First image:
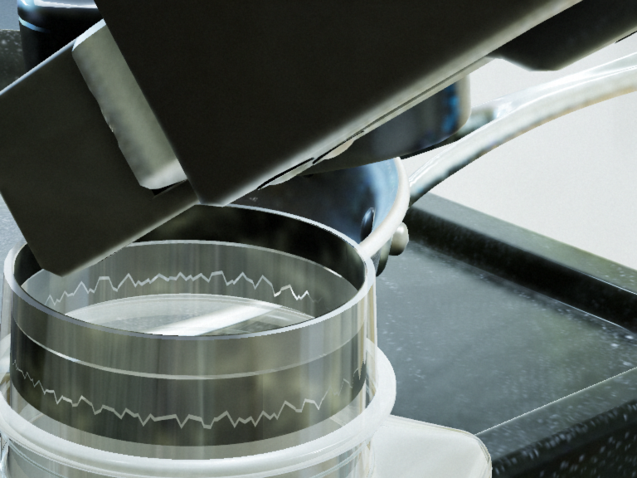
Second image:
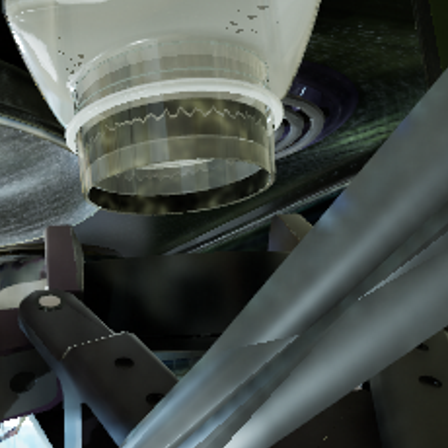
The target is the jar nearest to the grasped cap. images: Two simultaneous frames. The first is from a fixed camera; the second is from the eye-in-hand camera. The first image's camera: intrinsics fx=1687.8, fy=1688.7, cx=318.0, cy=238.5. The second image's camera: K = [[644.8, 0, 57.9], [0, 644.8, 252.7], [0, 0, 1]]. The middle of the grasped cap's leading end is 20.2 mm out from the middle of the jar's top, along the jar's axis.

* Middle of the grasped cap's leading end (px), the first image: (253, 125)
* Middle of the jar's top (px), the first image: (191, 263)
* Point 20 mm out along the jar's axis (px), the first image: (193, 117)
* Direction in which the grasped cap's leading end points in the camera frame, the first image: [0.06, 0.95, 0.29]
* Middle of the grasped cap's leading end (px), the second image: (184, 261)
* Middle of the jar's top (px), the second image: (177, 190)
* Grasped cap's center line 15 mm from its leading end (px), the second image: (188, 324)
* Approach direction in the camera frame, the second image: [-0.05, -0.98, 0.20]
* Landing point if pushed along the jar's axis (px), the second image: (177, 180)
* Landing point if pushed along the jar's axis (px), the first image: (248, 274)

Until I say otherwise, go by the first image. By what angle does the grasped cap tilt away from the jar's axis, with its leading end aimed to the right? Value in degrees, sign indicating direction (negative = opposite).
5.8

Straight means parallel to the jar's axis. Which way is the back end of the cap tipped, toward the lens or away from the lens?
Away from the lens

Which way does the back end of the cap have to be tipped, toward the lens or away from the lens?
Toward the lens

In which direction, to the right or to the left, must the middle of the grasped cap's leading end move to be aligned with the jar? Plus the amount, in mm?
Left, 7.5 mm

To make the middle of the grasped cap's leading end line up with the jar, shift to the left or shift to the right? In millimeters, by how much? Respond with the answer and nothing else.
Left, 7.5 mm

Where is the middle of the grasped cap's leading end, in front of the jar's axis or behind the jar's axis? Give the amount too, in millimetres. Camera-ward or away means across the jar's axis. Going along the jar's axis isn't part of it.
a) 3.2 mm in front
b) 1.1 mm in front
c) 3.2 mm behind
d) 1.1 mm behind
a

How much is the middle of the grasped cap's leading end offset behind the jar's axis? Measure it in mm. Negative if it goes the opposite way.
-3.2

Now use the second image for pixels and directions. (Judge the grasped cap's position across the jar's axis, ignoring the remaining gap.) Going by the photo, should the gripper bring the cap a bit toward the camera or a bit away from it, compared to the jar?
A bit away from the camera, 8.2 mm.

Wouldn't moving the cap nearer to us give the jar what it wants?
No
